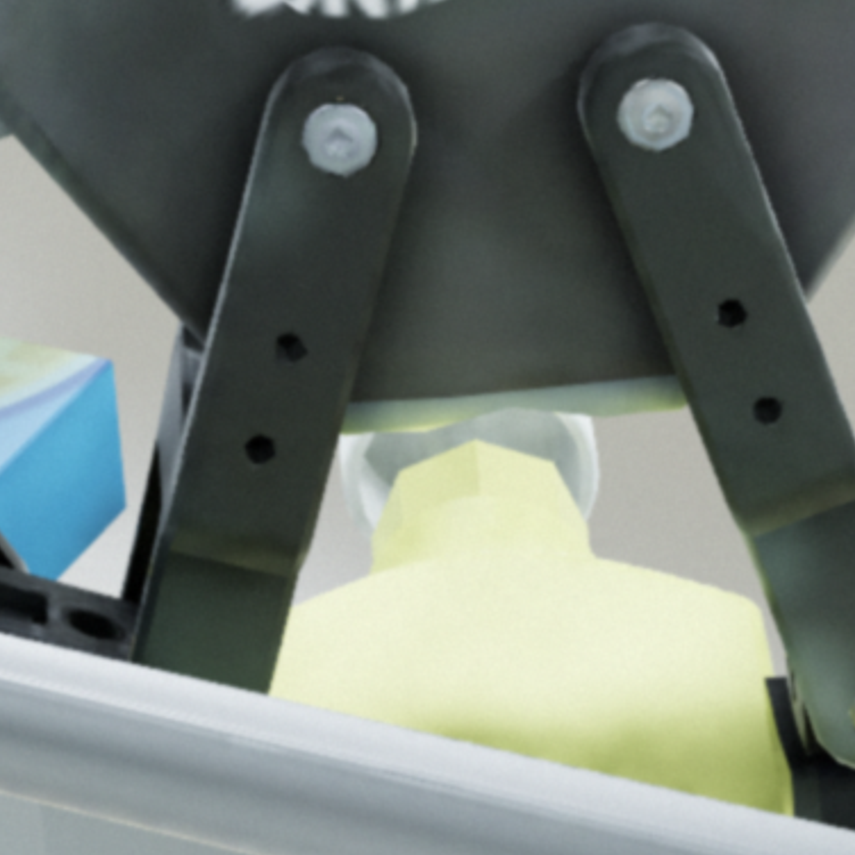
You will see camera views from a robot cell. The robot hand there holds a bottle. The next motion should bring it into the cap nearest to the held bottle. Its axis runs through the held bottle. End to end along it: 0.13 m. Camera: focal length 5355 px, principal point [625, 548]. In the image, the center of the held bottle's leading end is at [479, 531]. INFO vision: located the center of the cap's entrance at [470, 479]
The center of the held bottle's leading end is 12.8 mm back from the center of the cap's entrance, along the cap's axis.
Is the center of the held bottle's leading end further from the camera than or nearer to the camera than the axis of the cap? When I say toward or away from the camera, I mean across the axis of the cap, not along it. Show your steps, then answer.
Leading end at [479, 531], cap at [470, 479]
Gap along the axis ≈ 12.8 mm
Pushed straight in, it lands at [470, 465]
Its miss has a component of 13.5 px nearer to the camera
Scale that way ≈ 8.19 px/mm
Offset = 13.5 / 8.19 = 1.6 mm
Answer: nearer
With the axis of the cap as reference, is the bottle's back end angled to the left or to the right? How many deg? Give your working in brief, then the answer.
Leading end at [479, 531]
30 mm back along its center line: [496, 695]
If it were straight, that would be at [502, 696]
The difference has a component of 5.0 px to the left
At about 10.32 px/mm, that's 5.0 / 10.32 = 0.5 mm
Its back end leans asin(0.5 / 30) = 1° that way, so its leading end points to the right
Answer: left, 1 degree
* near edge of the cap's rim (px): [457, 383]
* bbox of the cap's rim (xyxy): [359, 383, 580, 572]
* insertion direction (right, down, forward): [-0.10, -0.53, 0.84]
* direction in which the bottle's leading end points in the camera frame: [-0.08, -0.53, 0.84]
